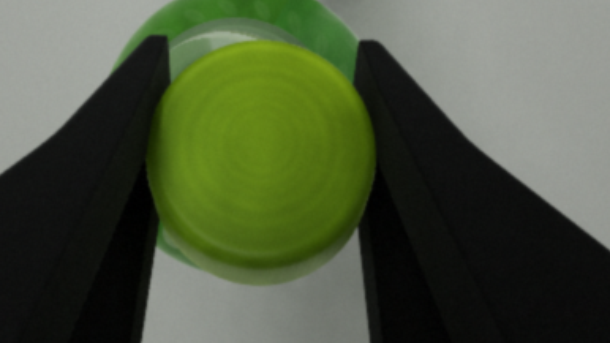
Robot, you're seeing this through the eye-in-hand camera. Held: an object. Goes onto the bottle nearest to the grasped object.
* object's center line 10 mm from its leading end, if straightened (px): (255, 172)
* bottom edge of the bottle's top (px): (209, 206)
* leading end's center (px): (260, 168)
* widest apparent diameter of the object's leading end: 219 px
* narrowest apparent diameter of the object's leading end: 216 px
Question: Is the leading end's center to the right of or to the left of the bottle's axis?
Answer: right
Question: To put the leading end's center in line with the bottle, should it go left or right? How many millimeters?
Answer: left, 8.5 mm
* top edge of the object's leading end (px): (261, 67)
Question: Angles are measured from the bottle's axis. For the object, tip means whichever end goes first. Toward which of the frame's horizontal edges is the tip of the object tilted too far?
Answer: Toward the bottom edge
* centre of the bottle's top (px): (211, 118)
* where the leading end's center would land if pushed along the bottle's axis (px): (265, 164)
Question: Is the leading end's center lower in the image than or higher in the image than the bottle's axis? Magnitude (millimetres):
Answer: lower, 6.8 mm
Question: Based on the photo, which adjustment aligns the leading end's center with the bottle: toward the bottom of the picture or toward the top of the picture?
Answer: up
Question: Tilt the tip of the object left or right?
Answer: Right
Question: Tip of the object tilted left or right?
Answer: Left
